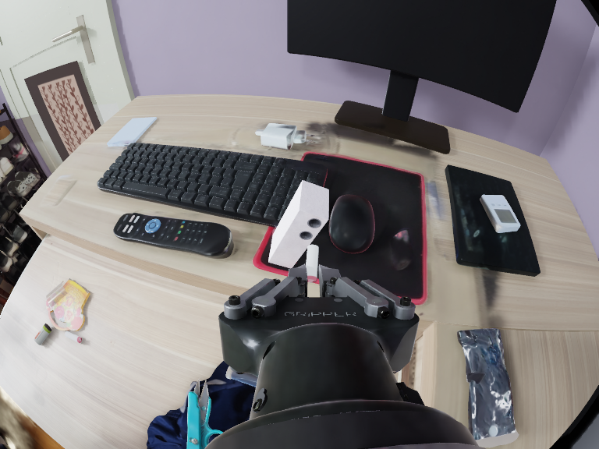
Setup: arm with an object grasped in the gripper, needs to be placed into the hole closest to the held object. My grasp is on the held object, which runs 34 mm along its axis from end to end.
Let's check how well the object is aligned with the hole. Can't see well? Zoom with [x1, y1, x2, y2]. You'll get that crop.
[260, 200, 360, 300]
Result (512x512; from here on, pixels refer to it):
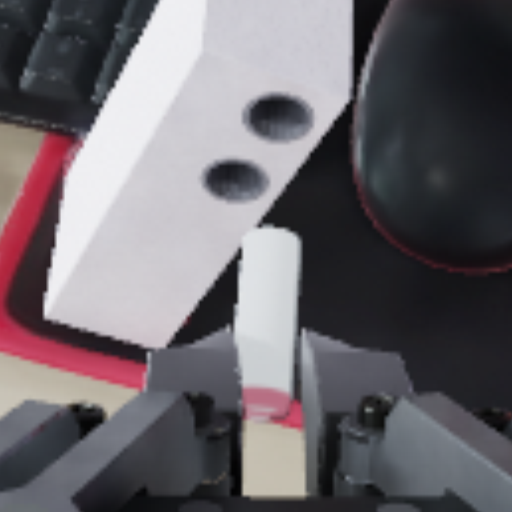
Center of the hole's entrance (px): (278, 118)
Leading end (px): (272, 235)
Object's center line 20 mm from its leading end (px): (264, 342)
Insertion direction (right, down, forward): [0.08, -0.76, 0.64]
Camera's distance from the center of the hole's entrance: 25.8 cm
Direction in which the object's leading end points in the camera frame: [0.09, -0.83, 0.55]
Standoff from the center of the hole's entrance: 25.8 mm
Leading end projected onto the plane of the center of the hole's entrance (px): (279, 119)
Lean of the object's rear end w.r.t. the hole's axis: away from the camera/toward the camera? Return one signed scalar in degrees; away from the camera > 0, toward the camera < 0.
6
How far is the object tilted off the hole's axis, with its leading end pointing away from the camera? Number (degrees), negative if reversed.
-6
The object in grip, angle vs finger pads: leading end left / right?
Right
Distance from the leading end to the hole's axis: 0.3 mm
